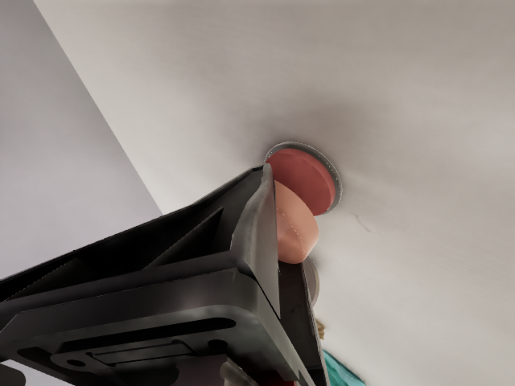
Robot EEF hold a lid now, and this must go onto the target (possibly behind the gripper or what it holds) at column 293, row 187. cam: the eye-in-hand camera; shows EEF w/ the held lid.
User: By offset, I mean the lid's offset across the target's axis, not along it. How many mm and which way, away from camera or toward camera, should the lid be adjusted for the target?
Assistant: 7 mm toward the camera.

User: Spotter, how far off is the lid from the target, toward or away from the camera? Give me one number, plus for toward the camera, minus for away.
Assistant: -7 mm

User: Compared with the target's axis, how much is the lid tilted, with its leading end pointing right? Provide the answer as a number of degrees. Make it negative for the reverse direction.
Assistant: +1
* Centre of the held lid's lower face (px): (276,214)
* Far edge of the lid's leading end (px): (263,228)
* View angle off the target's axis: 51°
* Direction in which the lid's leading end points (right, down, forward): [0.62, -0.60, 0.51]
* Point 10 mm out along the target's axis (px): (284,197)
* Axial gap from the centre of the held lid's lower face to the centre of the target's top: 19 mm
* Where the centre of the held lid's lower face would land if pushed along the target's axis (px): (292,195)
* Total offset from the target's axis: 7 mm
